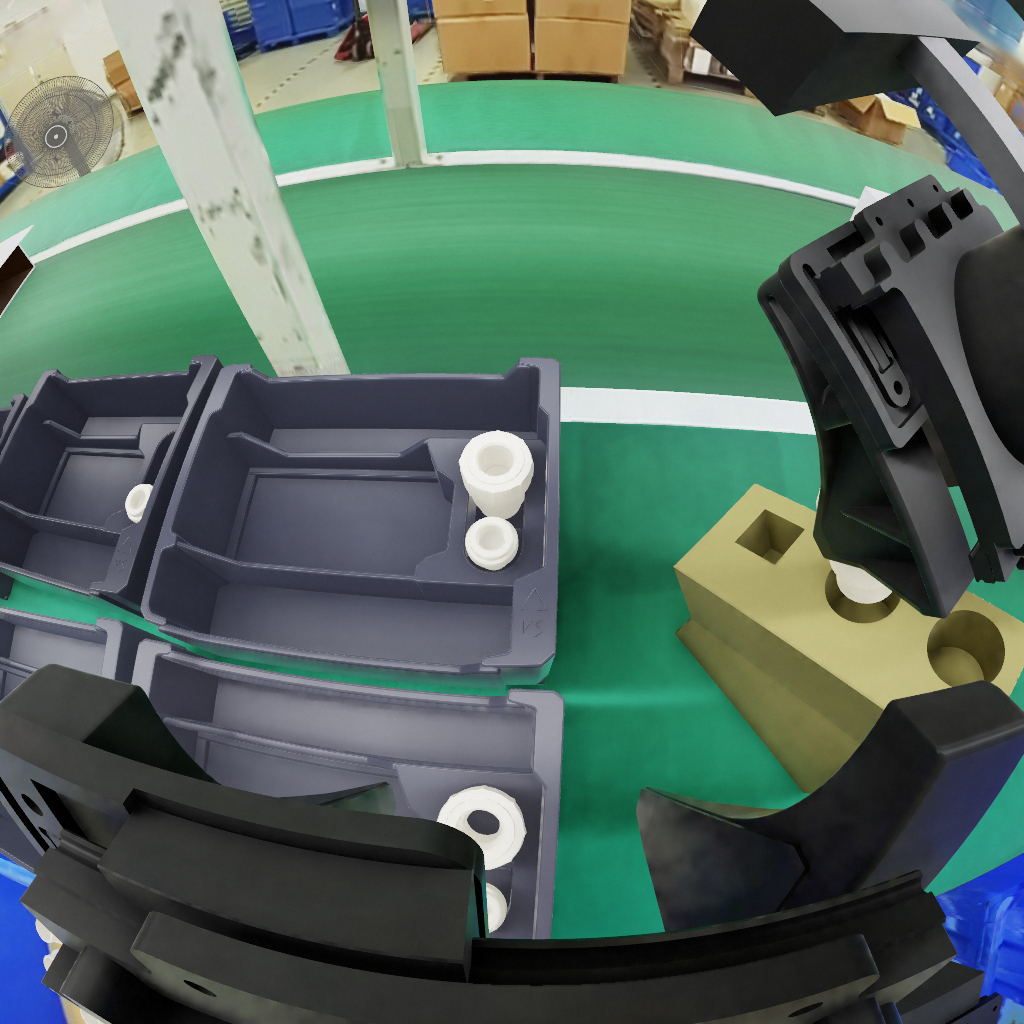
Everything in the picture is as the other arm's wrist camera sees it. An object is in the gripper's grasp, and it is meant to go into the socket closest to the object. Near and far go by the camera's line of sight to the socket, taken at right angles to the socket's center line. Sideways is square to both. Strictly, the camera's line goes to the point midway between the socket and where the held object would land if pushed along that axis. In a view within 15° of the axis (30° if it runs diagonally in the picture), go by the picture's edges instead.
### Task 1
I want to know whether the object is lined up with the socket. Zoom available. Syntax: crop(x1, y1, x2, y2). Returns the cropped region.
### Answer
crop(790, 520, 940, 670)
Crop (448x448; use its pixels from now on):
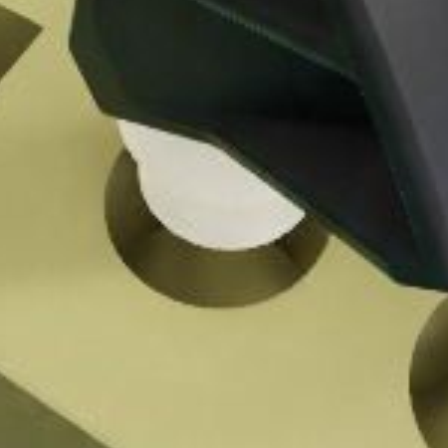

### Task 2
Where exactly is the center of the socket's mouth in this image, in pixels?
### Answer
(219, 201)

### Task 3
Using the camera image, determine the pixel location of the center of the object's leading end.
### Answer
(229, 171)

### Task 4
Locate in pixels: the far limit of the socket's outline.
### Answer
(230, 103)

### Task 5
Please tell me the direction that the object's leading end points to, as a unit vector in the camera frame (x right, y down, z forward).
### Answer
[0.45, 0.69, 0.58]

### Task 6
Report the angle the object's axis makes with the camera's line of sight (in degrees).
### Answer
37 deg

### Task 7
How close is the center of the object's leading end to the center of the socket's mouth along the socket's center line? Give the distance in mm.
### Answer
3.6 mm

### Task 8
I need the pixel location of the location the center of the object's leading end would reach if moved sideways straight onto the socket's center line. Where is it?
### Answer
(221, 188)

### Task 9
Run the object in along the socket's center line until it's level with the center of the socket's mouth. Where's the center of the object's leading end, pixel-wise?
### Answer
(227, 185)

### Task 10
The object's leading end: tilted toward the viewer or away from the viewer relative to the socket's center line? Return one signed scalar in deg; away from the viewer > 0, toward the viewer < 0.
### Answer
-1

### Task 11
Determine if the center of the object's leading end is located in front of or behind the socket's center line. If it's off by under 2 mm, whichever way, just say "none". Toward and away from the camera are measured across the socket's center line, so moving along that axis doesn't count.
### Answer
behind

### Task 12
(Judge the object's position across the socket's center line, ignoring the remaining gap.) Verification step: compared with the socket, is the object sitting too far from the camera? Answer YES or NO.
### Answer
YES
